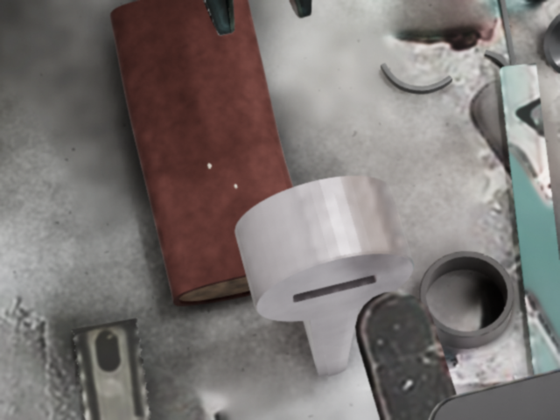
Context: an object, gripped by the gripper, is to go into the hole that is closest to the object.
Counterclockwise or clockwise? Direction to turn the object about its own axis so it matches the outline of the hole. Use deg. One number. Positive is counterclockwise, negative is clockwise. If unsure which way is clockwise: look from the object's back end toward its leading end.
-3

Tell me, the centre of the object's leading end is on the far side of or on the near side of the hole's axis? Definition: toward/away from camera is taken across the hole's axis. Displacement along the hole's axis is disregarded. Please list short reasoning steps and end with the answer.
Leading end at (384, 294), hole at (335, 288)
Gap along the axis ≈ 3.9 mm
Pushed straight in, it lands at (379, 280)
Its miss has a component of 4.6 px to the far side
Scale that way ≈ 1.3 px/mm
Offset = 4.6 / 1.3 = 3.5 mm
Answer: far side

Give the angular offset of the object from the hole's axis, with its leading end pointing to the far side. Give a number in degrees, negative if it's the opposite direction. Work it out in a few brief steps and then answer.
Leading end at (384, 294)
20 mm back along its center line: (405, 366)
If it were straight, that would be at (405, 367)
The difference has a component of 0.6 px to the near side
At about 1.14 px/mm, that's 0.6 / 1.14 = 0.5 mm
Its back end leans asin(0.5 / 20) = 1° that way, so its leading end points to the far side
Answer: 1

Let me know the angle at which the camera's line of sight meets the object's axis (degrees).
70

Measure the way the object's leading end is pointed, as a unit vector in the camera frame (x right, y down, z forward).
[-0.25, -0.88, 0.40]
